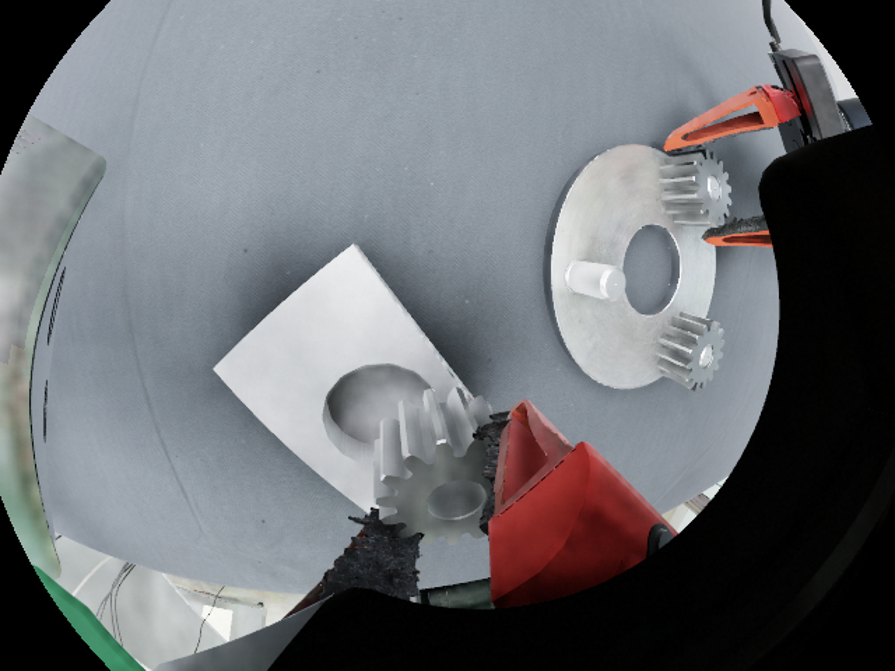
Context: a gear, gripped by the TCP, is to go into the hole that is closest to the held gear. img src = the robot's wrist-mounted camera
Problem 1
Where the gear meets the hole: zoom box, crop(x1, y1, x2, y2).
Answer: crop(310, 230, 610, 530)
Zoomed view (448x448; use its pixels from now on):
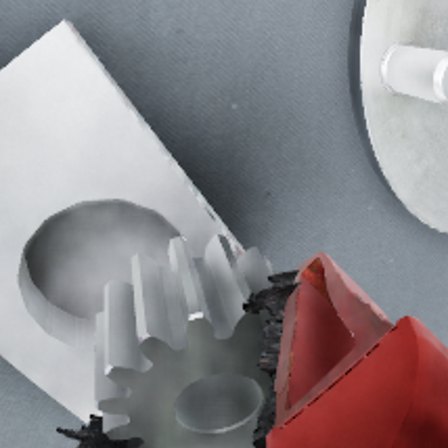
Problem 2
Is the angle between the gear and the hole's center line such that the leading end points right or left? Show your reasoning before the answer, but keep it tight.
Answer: Leading end at [196, 319]
20 mm back along its center line: [213, 385]
If it were straight, that would be at [219, 379]
The difference has a component of 7.3 px left
At about 5.51 px/mm, that's 7.3 / 5.51 = 1.3 mm
Its tail end leans asin(1.3 / 20) = 4° that way, so its leading end points right
Answer: Right
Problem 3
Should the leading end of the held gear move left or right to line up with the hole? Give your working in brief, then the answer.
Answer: Leading end at [196, 319], hole at [107, 282]
Gap along the axis ≈ 19.1 mm
Pushed straight in, it lands at [179, 277]
Its miss has a component of 72.1 px right
Scale that way ≈ 4.07 px/mm
Offset = 72.1 / 4.07 = 17.7 mm
Answer: Left
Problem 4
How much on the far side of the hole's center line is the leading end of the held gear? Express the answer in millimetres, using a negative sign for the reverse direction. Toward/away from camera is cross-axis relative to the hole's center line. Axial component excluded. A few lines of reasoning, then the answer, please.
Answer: Leading end at [196, 319], hole at [107, 282]
Gap along the axis ≈ 19.1 mm
Pushed straight in, it lands at [179, 277]
Its miss has a component of 10.5 px farther from the camera
Scale that way ≈ 3.5 px/mm
Offset = 10.5 / 3.5 = 3.0 mm
Answer: +3.0
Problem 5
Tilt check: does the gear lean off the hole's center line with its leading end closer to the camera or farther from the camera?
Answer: Closer
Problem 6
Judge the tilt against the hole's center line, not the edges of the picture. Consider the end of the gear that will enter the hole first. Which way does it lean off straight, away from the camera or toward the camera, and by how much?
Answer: Toward the camera, 3°
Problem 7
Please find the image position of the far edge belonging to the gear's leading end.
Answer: [209, 385]
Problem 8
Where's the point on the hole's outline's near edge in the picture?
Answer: [85, 200]
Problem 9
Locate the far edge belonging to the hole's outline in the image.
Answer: [126, 350]
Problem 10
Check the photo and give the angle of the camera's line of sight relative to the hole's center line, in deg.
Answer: 30
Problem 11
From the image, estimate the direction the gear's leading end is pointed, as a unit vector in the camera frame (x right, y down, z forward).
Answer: [-0.17, -0.33, 0.93]
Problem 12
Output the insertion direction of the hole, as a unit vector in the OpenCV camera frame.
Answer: [-0.23, -0.27, 0.94]
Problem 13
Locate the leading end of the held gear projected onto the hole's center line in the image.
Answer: [111, 327]
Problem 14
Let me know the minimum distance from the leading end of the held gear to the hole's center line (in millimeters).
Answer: 18.0
